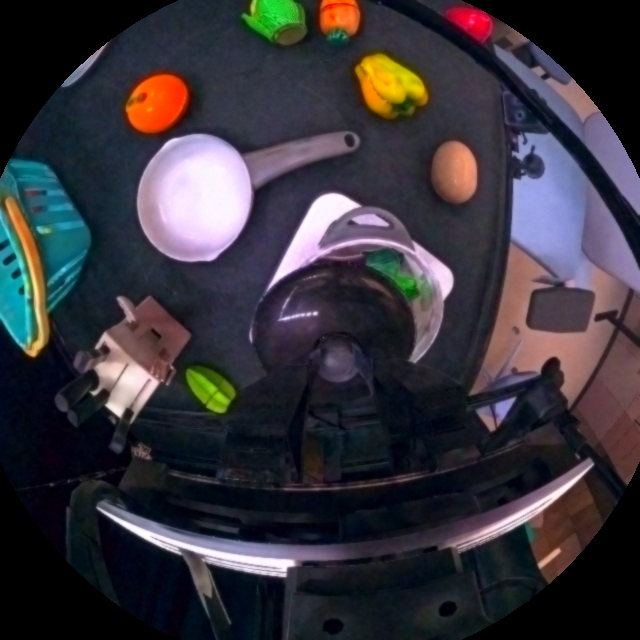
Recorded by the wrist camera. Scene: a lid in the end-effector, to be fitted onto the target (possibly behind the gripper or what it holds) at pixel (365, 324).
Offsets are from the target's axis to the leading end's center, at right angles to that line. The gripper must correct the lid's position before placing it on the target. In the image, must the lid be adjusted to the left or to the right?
To the right
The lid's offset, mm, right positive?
-23 mm
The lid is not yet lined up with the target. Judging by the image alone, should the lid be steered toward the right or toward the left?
Toward the right
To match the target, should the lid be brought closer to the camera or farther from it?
Closer
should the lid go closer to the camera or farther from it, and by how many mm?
closer to the camera, 7 mm
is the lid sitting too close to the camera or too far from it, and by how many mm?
too far from the camera, 7 mm
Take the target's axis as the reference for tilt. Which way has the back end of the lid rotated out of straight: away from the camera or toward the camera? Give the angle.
Toward the camera, 2°
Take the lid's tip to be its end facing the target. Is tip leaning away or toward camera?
away
